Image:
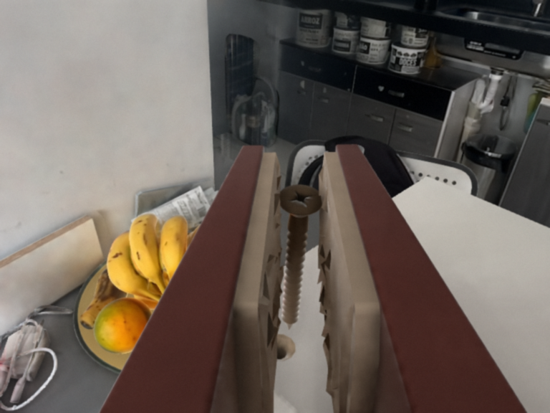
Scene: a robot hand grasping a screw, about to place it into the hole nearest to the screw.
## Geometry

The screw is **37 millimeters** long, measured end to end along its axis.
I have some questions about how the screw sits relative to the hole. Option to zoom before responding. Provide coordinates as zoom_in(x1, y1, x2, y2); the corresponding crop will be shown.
zoom_in(140, 133, 420, 413)
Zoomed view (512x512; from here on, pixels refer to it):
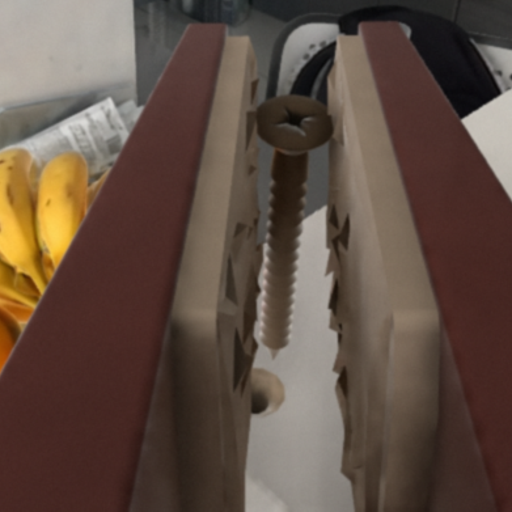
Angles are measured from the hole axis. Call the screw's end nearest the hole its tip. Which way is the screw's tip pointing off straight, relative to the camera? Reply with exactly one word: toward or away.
away
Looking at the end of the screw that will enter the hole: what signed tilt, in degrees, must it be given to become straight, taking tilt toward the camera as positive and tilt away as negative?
7°
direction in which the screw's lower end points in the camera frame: [-0.03, 0.76, 0.65]
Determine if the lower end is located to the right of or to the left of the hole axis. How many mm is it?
1.8 mm right
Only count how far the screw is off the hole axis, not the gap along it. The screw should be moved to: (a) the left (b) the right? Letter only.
a
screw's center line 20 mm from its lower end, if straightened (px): (285, 230)
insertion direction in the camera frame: [-0.04, 0.83, 0.55]
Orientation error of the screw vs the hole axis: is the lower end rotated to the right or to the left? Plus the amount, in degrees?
0 deg
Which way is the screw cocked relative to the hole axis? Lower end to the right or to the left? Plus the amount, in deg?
0 deg
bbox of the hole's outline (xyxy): [230, 371, 280, 413]
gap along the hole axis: 10.3 mm
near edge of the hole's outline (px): (253, 413)
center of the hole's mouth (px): (255, 391)
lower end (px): (273, 360)
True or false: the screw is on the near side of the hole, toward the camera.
True
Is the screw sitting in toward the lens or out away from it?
in
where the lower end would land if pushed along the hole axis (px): (267, 415)
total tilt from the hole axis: 7 deg
